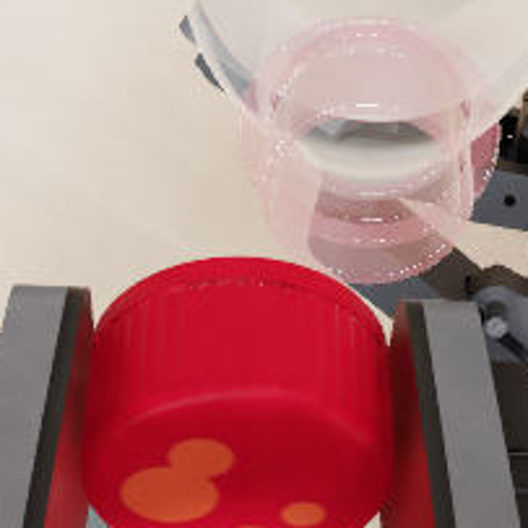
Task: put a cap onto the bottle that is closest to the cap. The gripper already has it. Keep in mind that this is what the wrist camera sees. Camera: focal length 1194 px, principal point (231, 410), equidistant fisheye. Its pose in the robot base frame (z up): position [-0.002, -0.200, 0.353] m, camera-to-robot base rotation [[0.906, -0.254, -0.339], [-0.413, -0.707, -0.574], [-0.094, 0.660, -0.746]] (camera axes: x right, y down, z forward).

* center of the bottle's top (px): (366, 199)
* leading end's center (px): (238, 360)
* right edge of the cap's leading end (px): (387, 362)
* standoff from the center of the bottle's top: 27.6 mm
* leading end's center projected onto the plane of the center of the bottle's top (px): (260, 212)
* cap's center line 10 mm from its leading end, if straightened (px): (229, 428)
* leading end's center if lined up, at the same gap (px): (365, 347)
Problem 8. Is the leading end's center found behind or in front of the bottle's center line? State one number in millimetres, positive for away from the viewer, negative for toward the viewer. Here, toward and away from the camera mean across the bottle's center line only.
2.9
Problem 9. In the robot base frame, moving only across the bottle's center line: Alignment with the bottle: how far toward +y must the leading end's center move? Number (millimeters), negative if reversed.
-2.7
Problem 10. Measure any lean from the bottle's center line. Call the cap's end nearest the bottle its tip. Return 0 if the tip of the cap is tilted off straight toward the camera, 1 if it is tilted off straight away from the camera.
0
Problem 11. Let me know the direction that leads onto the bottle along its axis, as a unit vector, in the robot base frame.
[0.00, 0.00, -1.00]
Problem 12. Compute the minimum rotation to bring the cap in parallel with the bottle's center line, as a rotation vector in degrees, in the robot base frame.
[-12, 0, 0]
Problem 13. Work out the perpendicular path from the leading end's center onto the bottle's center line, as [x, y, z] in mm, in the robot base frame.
[12.3, -2.7, 0.0]
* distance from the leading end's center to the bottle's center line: 12.6 mm
